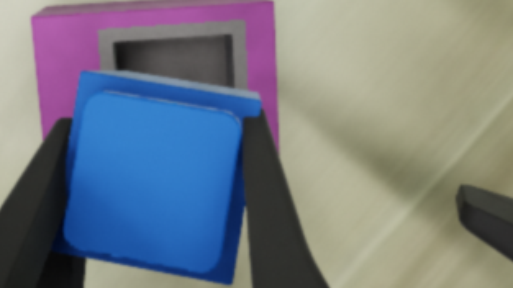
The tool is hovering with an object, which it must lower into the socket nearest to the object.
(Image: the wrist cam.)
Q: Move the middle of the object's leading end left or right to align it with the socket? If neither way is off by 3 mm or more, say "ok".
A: ok

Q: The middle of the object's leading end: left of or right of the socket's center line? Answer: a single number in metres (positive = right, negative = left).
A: -0.002

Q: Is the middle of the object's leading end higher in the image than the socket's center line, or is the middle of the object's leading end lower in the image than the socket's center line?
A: Lower

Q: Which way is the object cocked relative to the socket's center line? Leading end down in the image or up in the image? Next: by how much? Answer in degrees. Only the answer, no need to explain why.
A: 11° down

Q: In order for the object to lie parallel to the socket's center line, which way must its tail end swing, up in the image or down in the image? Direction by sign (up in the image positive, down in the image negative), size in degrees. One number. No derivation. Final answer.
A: -11

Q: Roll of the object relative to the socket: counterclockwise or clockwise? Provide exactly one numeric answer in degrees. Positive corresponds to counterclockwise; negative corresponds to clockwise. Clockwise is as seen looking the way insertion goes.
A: -12

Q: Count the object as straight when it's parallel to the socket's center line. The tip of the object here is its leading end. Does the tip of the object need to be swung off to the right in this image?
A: No.

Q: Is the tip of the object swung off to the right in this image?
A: Yes.

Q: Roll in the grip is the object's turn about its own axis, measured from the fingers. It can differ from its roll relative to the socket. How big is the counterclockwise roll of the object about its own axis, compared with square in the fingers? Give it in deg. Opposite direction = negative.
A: -11
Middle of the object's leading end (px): [179, 149]
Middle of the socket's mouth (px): [176, 96]
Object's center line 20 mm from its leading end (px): [168, 161]
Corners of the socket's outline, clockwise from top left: [112, 42], [232, 33], [237, 148], [121, 157]
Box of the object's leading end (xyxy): [101, 70, 259, 230]
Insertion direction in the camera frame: [-0.09, -0.16, 0.98]
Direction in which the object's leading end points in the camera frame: [0.09, 0.02, 1.00]

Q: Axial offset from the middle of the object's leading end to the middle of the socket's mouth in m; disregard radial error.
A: Hard to tell from nearly end-on: about 0.027 to 0.047 m. A look from the side would settle it.
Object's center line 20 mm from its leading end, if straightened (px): [186, 180]
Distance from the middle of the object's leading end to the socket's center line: 0.004 m
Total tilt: 15°
